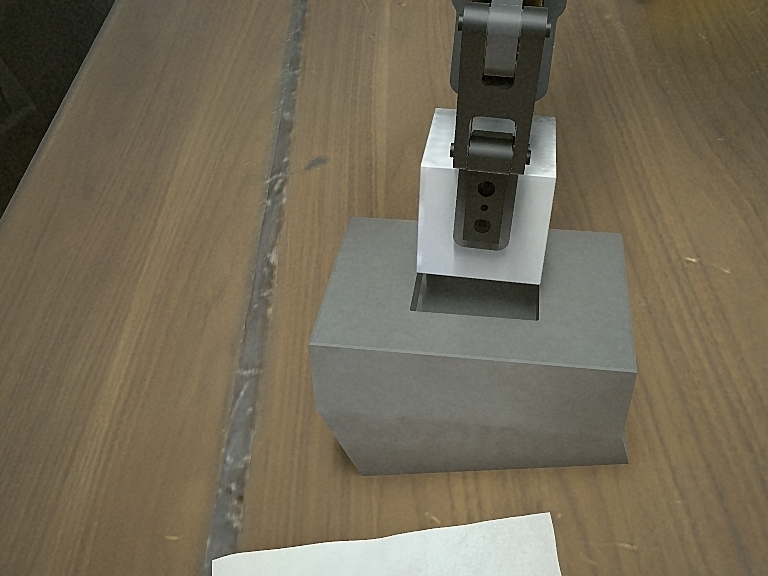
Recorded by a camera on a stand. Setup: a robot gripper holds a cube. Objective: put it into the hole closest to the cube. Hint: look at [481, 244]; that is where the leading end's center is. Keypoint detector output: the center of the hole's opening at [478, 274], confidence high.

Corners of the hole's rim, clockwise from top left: [425, 233], [540, 240], [538, 320], [409, 310]
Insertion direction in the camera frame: [0.03, 0.77, 0.64]
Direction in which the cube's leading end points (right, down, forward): [-0.01, 0.80, 0.59]
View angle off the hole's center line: 52 degrees
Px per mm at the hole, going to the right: 2.3
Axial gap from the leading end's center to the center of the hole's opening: 8.2 mm
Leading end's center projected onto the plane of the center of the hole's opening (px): [480, 258]

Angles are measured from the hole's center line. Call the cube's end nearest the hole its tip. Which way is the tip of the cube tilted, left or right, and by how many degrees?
Left, 2 degrees

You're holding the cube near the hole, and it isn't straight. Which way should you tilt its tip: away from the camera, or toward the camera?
away

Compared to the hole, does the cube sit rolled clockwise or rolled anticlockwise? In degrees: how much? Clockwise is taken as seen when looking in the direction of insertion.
0 degrees

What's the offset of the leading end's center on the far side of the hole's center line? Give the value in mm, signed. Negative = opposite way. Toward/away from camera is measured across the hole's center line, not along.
11.0
